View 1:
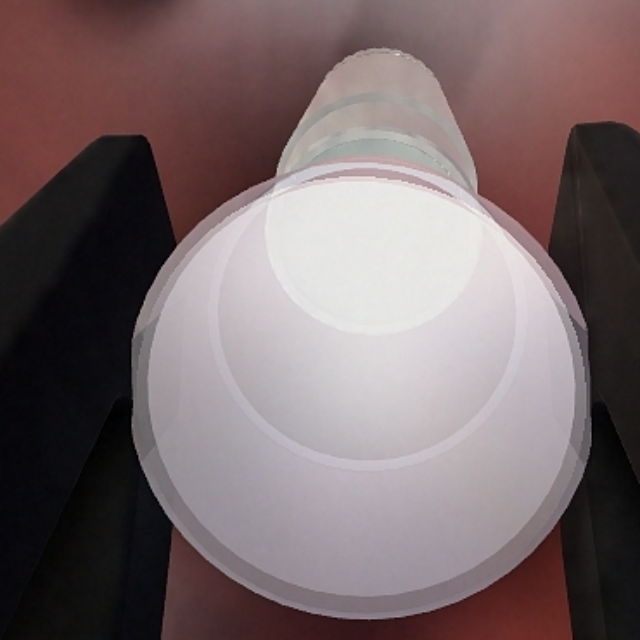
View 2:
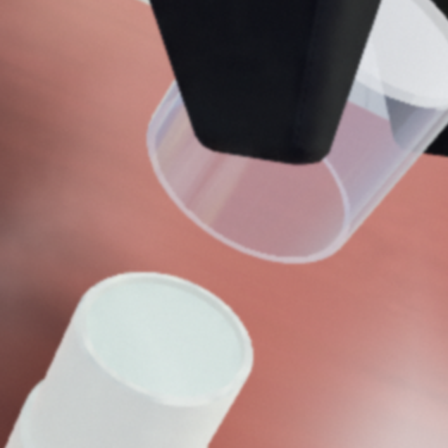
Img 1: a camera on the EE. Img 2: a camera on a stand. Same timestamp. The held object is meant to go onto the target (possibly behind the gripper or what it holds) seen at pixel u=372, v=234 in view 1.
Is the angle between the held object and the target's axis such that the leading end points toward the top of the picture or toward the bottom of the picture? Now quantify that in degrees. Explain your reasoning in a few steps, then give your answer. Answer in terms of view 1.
Leading end at (364, 317)
20 mm back along its center line: (357, 379)
If it were straight, that would be at (356, 432)
The difference has a component of 51.2 px toward the top of the picture
At about 15.78 px/mm, that's 51.2 / 15.78 = 3.2 mm
Its tail end leans asin(3.2 / 20) = 9° that way, so its leading end points toward the bottom of the picture
Final answer: down, 9°
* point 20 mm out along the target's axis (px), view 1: (369, 295)
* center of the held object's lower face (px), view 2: (255, 174)
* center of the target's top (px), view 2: (169, 333)
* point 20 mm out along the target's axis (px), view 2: (230, 214)
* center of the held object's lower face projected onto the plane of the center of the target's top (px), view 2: (172, 334)
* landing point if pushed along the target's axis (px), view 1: (370, 231)
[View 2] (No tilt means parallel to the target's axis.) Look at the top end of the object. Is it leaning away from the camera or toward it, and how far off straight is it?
Toward the camera, 7 degrees
